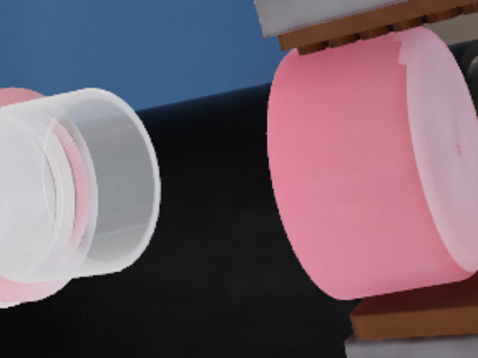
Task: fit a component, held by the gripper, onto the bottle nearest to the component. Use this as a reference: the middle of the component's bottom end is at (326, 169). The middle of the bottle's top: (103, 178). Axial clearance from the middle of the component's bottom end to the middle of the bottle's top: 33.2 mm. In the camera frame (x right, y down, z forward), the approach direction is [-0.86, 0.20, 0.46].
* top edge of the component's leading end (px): (302, 46)
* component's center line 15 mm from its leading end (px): (441, 148)
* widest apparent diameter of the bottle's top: 187 px
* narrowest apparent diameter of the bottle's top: 123 px
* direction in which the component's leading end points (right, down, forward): [-0.88, 0.22, 0.42]
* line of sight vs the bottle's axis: 50 degrees
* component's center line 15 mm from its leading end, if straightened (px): (440, 152)
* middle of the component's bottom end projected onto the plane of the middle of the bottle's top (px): (119, 201)

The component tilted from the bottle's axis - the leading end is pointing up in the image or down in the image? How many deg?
down, 1 degree

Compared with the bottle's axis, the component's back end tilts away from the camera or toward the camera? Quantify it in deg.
away, 2 degrees

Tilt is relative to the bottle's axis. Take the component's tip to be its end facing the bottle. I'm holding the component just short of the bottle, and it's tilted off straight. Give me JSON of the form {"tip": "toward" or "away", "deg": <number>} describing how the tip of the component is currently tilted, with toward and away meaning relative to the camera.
{"tip": "toward", "deg": 2}

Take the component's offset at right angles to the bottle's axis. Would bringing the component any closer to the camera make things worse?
No

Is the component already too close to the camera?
No
